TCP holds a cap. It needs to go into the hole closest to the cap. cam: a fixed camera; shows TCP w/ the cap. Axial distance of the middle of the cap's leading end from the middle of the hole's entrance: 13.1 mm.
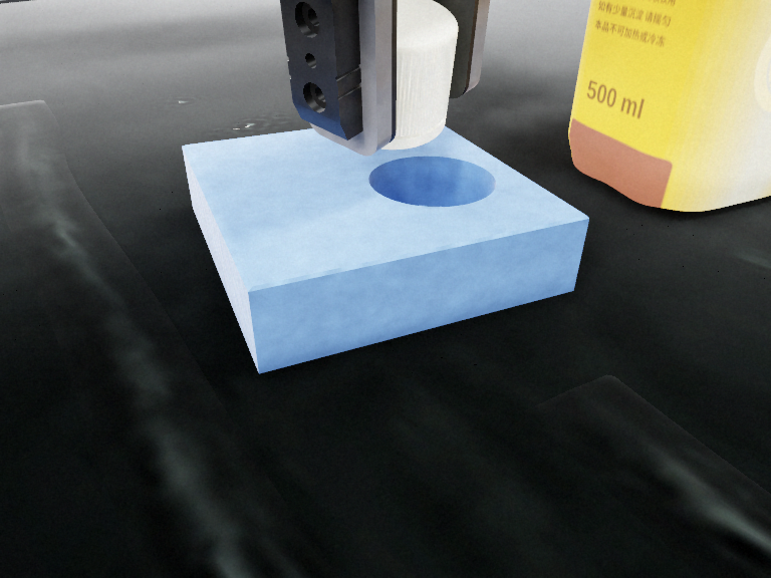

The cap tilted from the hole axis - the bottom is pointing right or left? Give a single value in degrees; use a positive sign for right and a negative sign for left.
-3

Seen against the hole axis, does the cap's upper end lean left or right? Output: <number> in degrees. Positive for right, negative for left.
+3

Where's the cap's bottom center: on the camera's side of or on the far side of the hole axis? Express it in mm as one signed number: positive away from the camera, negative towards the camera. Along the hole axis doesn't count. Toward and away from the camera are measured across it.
+9

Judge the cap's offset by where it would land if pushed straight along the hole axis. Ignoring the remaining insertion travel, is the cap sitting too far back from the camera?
Yes.

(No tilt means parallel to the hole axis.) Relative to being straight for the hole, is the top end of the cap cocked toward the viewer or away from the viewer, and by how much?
Toward the viewer, 15°

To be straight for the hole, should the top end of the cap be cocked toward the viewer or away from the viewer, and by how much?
Away from the viewer, 15°

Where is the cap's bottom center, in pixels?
[388, 116]

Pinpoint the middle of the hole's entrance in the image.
[432, 179]

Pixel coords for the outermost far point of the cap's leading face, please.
[391, 86]

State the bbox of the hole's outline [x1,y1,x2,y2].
[369, 156, 496, 206]

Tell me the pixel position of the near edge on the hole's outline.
[433, 206]

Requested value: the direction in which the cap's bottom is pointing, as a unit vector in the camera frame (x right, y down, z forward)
[-0.05, 0.66, 0.75]

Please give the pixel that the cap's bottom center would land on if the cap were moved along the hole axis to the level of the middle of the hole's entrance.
[387, 165]
